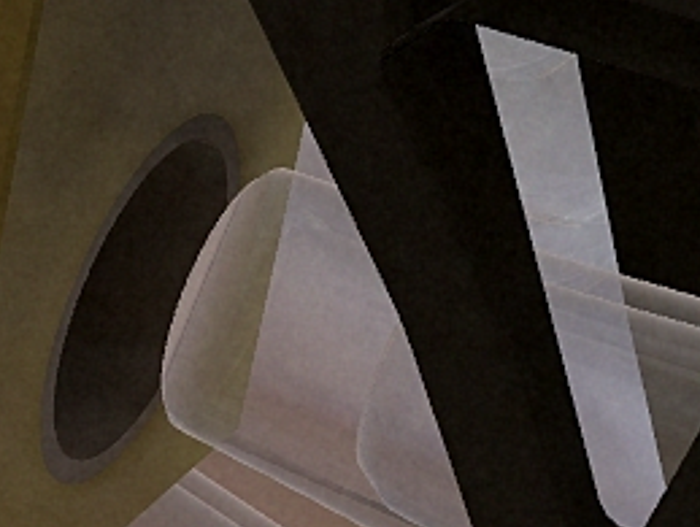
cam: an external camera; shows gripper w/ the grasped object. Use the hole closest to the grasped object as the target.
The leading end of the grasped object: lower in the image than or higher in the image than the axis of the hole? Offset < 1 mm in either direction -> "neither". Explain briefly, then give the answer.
Leading end at [224, 294], hole at [142, 300]
Gap along the axis ≈ 6.6 mm
Pushed straight in, it lands at [157, 266]
Its miss has a component of 37.1 px up in the image
Scale that way ≈ 11.51 px/mm
Offset = 37.1 / 11.51 = 3.2 mm
Answer: Higher

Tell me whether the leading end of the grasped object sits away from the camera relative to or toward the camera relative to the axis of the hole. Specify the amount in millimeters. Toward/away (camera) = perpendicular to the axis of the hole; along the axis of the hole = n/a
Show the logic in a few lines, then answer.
Leading end at [224, 294], hole at [142, 300]
Gap along the axis ≈ 6.6 mm
Pushed straight in, it lands at [157, 266]
Its miss has a component of 0.9 px away from the camera
Scale that way ≈ 3.84 px/mm
Offset = 0.9 / 3.84 = 0.2 mm
Answer: Away, 0.2 mm

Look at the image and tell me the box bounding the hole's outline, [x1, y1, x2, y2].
[53, 137, 227, 461]

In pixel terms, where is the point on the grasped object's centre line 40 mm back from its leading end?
[640, 471]

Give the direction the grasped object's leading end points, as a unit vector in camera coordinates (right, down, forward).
[-0.89, -0.38, 0.25]

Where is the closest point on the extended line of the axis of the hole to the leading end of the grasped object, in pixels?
[208, 328]
